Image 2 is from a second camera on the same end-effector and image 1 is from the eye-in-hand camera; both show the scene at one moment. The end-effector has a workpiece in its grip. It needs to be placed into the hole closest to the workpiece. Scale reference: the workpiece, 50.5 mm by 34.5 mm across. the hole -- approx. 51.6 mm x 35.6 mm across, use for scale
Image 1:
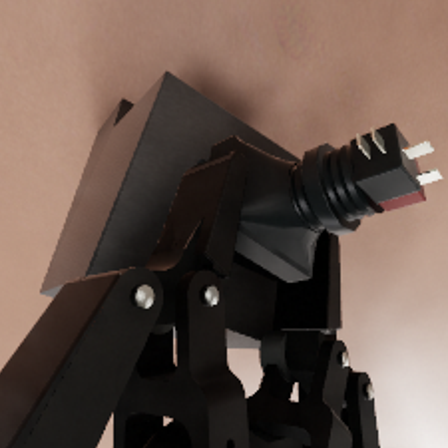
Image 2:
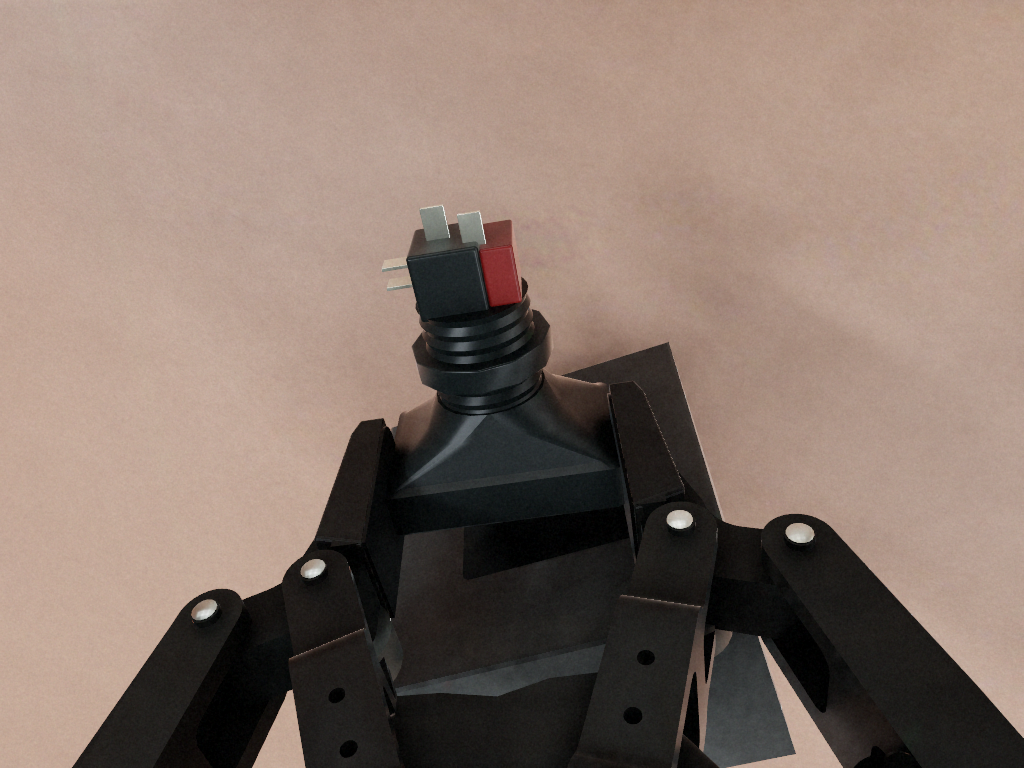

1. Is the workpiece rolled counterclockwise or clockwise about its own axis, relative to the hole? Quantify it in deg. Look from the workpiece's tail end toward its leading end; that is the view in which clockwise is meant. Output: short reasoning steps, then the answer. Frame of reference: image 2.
Across its leading end, its midline runs from (402, 489) to (619, 459)
Matched to the hole, that would run from (402, 488) to (619, 460)
So it's rolled about 1° counterclockwise
Final answer: counterclockwise, 1°
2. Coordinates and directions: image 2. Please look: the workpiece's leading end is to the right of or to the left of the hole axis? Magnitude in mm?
left, 8.3 mm
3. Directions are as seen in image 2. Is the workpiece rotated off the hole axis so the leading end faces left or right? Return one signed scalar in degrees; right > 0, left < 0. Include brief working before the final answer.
Leading end at (509, 474)
50 mm back along its center line: (467, 275)
If it were straight, that would be at (417, 303)
The difference has a component of 57.4 px right
At about 5.1 px/mm, that's 57.4 / 5.1 = 11.3 mm
Its tail end leans asin(11.3 / 50) = 13° that way, so its leading end points left
Final answer: -13
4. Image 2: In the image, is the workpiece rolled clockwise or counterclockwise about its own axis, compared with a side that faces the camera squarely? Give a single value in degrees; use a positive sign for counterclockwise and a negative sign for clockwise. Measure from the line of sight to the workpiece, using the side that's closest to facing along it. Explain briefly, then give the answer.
Across its leading end, its midline runs from (402, 489) to (619, 459)
Square to the camera, that would run from (401, 497) to (616, 451)
So it's rolled about 7° clockwise
Final answer: -7
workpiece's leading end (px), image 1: (250, 216)
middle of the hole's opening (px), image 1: (239, 220)
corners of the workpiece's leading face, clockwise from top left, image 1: (210, 144), (289, 208), (288, 284), (196, 228)
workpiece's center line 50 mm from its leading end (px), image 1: (383, 171)
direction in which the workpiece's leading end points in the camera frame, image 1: [-0.75, 0.32, 0.58]
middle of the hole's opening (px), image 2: (560, 497)
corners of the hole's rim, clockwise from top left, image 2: (465, 474), (650, 420), (676, 525), (462, 581)
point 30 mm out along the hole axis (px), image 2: (518, 411)
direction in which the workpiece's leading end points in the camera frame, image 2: [0.17, 0.85, 0.50]
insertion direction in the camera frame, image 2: [0.35, 0.73, 0.59]
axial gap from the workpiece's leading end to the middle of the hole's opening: 17.6 mm
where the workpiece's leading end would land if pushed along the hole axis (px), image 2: (535, 522)
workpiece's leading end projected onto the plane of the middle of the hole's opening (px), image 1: (223, 226)
